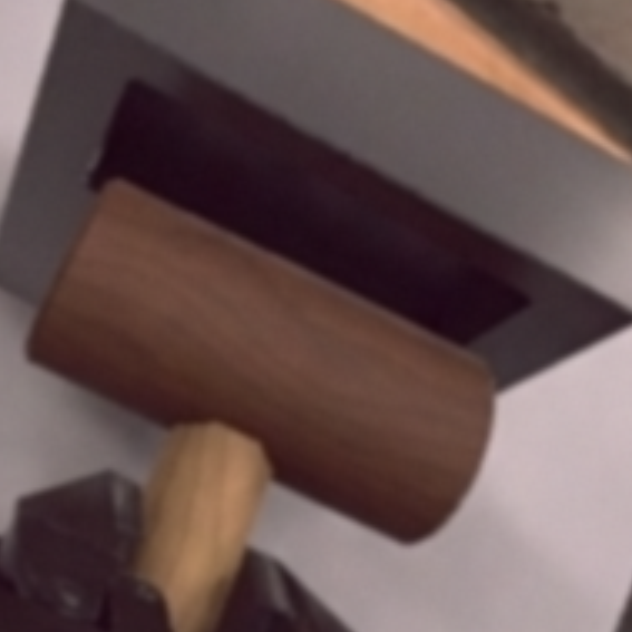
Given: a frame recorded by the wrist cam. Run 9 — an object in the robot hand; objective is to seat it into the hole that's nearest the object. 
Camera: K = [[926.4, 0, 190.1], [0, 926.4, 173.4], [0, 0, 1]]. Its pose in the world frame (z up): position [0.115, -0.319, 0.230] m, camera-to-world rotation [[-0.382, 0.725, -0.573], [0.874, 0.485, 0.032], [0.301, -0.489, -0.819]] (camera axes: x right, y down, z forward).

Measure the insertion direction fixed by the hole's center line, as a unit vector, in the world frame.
[-1.00, 0.00, 0.00]

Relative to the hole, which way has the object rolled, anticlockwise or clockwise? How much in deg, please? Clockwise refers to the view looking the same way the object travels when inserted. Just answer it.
Anticlockwise, 2°

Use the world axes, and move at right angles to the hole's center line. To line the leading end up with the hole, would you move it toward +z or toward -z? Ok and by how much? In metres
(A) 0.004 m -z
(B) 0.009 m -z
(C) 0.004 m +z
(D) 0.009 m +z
C

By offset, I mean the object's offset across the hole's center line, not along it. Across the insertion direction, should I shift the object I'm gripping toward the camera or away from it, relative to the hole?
I should shift it toward the camera.

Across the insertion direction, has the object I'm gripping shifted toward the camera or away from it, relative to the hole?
It has shifted away from the camera.

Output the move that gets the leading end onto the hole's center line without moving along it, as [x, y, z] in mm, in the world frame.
[0.0, -3.3, 3.5]

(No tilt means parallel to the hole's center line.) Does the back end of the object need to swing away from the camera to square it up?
No

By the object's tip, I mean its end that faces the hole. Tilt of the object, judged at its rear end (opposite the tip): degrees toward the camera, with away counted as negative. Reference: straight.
-9°

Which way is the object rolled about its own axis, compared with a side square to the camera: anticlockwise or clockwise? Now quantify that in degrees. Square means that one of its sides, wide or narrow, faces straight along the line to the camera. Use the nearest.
Clockwise, 10°

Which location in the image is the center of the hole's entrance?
(290, 238)

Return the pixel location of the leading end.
(290, 273)

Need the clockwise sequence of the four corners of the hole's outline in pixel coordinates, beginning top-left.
(129, 73), (537, 300), (421, 373), (82, 185)

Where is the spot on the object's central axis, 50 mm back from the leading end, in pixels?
(186, 533)

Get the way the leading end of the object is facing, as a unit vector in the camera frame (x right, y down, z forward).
[0.39, -0.81, 0.44]

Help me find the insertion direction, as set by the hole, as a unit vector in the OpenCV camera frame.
[0.38, -0.72, 0.57]

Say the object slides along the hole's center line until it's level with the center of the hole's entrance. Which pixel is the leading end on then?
(298, 254)
